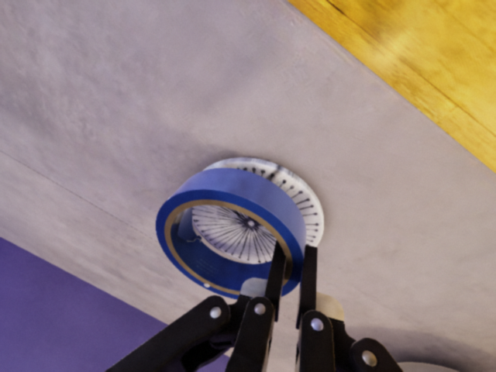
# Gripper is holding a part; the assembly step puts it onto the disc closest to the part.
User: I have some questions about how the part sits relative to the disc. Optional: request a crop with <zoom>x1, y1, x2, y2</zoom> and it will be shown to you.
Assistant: <zoom>110, 70, 360, 320</zoom>
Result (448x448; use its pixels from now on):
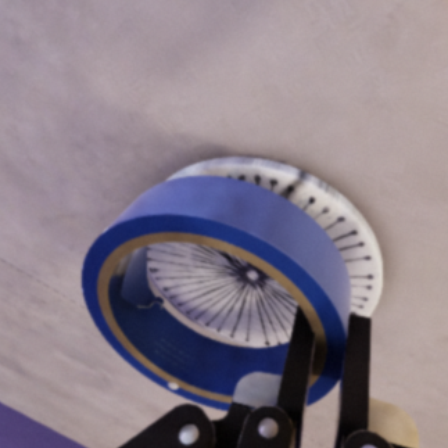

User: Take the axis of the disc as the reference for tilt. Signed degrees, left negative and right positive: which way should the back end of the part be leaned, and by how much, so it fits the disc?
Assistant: +2°

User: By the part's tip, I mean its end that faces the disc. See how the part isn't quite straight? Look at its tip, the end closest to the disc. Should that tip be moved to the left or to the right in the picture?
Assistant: Left

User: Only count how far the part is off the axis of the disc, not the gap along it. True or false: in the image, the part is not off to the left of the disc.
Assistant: False

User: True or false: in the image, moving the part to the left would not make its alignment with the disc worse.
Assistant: False

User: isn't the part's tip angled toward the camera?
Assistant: no

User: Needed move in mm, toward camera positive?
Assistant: -2 mm
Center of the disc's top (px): (251, 274)
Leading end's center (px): (226, 283)
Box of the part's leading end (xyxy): [118, 175, 351, 362]
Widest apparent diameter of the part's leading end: 245 px
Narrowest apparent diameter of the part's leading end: 172 px
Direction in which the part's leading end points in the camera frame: [0.27, -0.52, 0.81]
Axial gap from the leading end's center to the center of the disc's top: 11 mm
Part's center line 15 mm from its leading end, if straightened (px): (214, 312)
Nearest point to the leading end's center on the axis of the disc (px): (244, 294)
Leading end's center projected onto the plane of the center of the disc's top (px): (234, 263)
